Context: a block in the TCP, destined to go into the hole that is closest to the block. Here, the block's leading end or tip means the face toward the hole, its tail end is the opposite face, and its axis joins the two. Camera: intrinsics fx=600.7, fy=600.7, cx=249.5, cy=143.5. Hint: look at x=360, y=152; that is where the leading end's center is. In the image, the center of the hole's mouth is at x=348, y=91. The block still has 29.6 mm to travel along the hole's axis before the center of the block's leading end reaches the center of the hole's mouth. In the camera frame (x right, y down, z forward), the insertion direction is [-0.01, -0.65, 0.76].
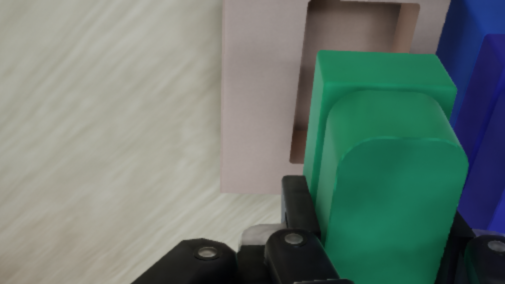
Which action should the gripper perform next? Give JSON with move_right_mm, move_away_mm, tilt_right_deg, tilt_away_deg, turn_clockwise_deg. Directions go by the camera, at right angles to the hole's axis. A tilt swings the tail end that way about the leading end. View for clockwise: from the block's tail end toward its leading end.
{"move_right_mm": 0.4, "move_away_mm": 0.2, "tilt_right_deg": -1, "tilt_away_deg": 7, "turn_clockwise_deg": 0}
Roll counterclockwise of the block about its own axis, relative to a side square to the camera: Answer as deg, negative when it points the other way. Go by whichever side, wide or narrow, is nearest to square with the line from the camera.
-20
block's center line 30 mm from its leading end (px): x=378, y=221
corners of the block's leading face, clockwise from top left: x=316, y=49, x=438, y=54, x=395, y=236, x=295, y=232
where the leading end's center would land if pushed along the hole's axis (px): x=346, y=91
